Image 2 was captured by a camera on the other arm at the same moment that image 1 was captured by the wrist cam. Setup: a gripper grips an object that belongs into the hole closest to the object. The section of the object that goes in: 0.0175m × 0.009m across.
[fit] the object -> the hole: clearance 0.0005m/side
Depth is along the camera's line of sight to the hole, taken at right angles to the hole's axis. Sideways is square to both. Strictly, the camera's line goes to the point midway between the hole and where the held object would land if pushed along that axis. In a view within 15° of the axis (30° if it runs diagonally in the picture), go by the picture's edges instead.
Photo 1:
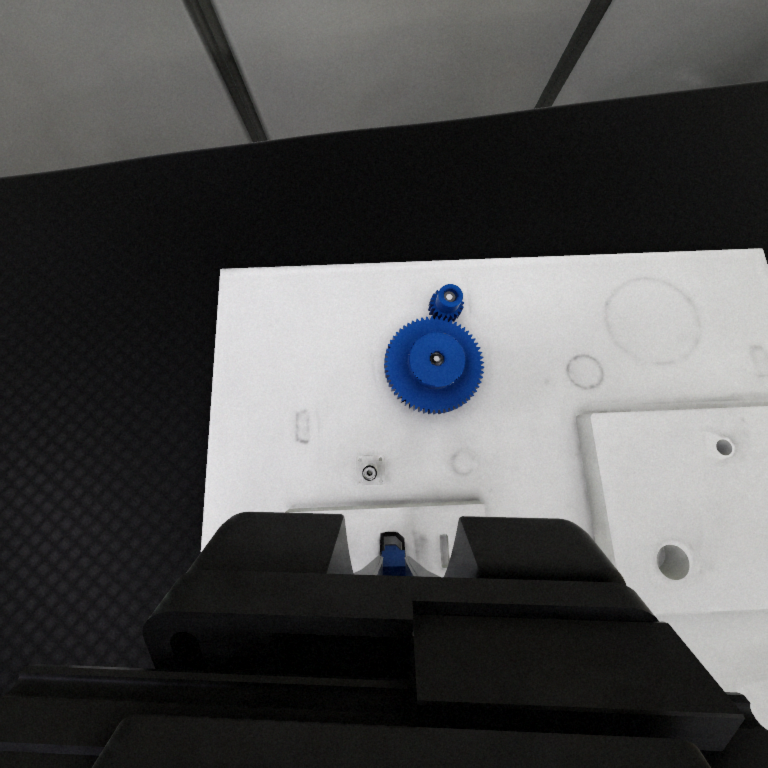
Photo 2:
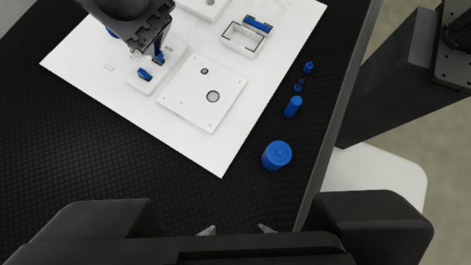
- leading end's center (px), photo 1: (393, 561)
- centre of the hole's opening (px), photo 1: (393, 554)
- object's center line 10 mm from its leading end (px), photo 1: (393, 571)
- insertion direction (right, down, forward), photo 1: [0.00, 0.18, 0.98]
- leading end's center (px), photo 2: (158, 59)
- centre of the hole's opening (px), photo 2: (158, 60)
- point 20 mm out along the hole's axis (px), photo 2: (154, 52)
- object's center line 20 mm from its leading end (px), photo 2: (155, 52)
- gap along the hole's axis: 4.2 mm
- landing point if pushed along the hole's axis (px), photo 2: (159, 60)
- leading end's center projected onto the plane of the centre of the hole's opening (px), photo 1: (393, 557)

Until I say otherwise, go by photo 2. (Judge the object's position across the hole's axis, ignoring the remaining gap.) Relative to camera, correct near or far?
Far

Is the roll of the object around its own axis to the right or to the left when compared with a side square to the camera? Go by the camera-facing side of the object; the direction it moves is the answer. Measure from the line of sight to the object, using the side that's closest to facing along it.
right

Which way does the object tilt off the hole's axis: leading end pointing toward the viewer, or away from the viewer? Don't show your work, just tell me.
away

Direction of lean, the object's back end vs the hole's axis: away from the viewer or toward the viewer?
toward

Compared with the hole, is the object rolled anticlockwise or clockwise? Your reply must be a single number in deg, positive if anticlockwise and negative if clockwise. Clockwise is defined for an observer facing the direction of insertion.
-1

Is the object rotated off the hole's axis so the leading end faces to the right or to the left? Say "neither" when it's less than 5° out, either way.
neither

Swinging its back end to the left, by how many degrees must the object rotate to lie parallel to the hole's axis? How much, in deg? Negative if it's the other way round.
1

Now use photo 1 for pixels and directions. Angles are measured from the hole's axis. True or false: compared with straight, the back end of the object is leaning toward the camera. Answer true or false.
false

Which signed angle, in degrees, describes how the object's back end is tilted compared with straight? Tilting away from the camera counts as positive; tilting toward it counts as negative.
+6°
